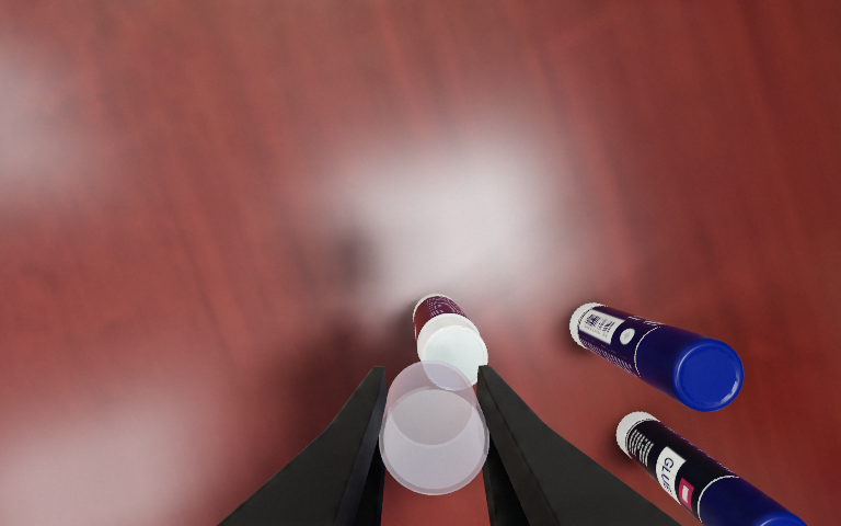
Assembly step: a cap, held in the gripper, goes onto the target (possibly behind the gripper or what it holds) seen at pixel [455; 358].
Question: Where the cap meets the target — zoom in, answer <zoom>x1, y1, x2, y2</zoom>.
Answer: <zoom>350, 240, 560, 450</zoom>
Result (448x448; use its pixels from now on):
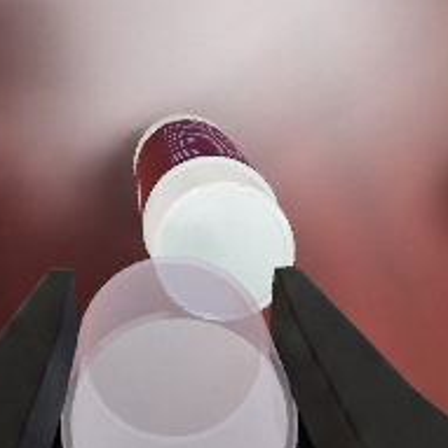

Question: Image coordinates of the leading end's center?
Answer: (173, 349)

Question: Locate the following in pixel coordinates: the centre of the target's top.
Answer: (224, 252)

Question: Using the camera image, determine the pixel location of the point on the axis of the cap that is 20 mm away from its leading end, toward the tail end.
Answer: (178, 411)

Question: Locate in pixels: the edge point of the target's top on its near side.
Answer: (204, 184)

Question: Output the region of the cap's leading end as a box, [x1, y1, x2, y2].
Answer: [77, 255, 268, 443]

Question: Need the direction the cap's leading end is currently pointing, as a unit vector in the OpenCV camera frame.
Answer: [0.00, -0.03, 1.00]

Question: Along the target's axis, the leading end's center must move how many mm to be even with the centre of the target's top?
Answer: 26.0 mm

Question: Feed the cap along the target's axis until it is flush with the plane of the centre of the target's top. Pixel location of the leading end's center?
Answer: (163, 291)

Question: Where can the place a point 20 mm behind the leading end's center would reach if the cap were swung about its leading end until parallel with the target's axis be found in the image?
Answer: (184, 413)

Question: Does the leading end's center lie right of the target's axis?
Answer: no

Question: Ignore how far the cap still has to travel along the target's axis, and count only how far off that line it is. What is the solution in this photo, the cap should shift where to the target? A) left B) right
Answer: B

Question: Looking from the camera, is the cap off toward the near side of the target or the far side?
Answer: Far side

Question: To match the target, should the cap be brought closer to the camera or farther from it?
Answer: Closer

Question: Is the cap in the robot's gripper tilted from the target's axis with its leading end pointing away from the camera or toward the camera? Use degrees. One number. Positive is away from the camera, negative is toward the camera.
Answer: +1
